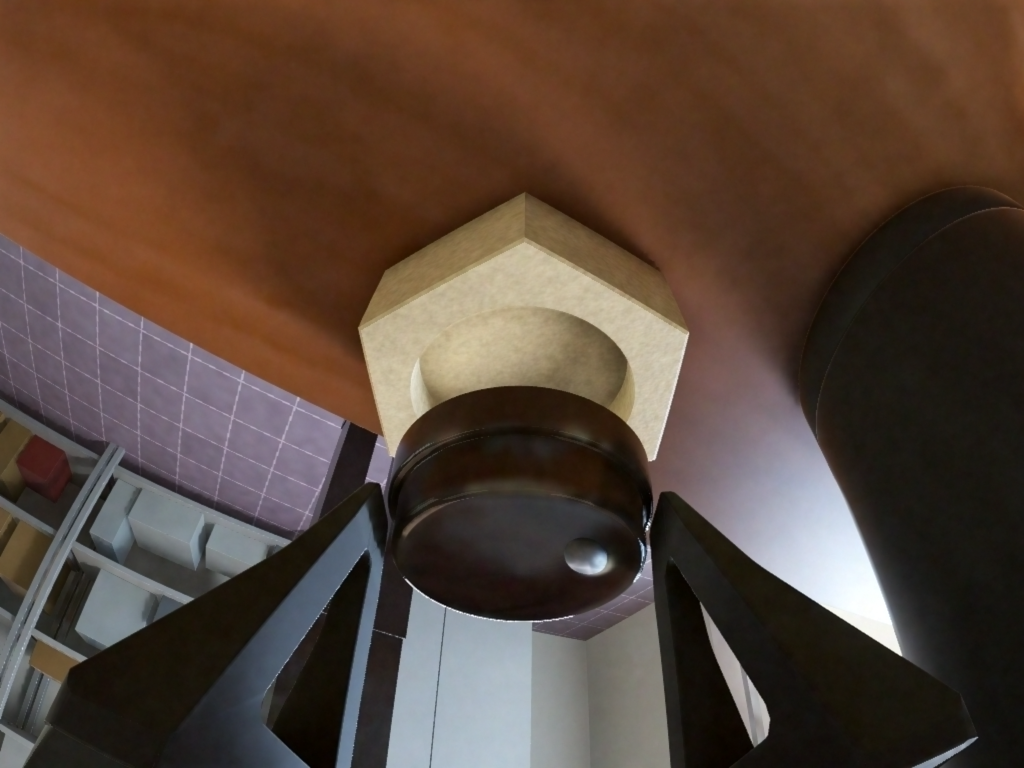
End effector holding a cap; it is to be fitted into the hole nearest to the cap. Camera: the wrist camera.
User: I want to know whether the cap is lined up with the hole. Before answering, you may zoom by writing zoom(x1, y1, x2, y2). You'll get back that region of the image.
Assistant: zoom(390, 280, 780, 670)
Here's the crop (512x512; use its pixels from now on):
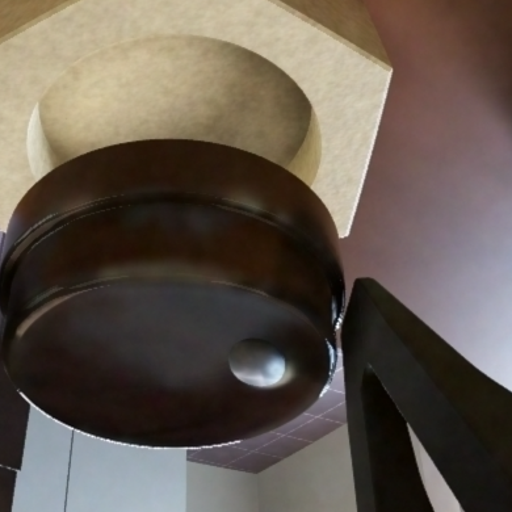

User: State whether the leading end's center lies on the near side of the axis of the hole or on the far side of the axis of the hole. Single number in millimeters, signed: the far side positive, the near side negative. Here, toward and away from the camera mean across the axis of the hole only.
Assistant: 0.2

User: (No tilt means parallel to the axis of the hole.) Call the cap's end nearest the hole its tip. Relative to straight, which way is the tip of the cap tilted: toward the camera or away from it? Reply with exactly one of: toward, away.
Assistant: away

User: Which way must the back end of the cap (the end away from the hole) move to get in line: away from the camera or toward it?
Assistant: Away from the camera

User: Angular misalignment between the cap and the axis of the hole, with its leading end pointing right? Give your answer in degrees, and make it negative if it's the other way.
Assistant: 1
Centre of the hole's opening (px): [174, 160]
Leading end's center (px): [172, 271]
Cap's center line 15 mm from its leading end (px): [169, 338]
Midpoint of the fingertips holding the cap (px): [170, 302]
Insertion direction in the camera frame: [0.03, -0.65, 0.76]
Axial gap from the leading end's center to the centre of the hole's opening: 29.9 mm
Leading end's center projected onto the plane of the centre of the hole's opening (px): [174, 161]
